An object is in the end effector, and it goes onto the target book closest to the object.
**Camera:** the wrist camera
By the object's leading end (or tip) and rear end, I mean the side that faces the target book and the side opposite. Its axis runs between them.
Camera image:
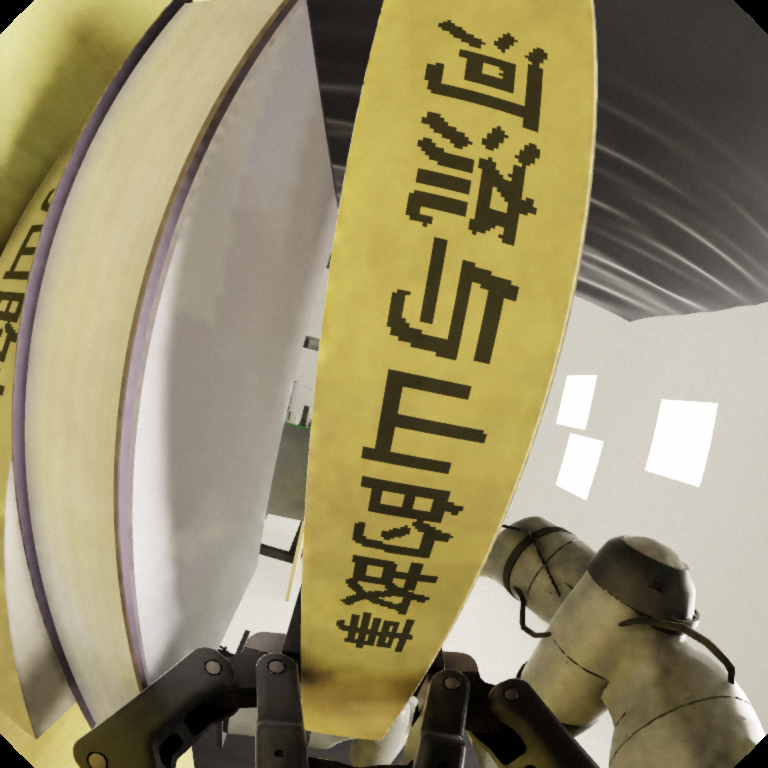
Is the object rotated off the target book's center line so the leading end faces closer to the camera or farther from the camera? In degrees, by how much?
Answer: Farther, 6 deg
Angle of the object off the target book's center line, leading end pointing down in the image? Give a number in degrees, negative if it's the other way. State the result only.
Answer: 4
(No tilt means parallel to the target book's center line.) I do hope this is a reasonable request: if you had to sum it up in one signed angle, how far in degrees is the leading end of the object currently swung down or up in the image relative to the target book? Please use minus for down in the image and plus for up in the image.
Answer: -4°
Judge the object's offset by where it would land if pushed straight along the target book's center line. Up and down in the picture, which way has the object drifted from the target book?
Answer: Up
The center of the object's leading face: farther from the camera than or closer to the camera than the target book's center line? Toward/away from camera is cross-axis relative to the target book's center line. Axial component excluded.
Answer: Farther
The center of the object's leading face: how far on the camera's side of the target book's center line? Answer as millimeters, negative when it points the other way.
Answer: -8.9
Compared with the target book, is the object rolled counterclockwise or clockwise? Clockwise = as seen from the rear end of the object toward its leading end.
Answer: Counterclockwise
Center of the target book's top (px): (247, 435)
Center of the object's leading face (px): (355, 409)
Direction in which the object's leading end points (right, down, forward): [-0.98, -0.17, 0.01]
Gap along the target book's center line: 38.6 mm
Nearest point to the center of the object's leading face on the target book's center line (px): (342, 462)
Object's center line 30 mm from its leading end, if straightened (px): (425, 426)
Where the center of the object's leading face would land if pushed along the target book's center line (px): (266, 384)
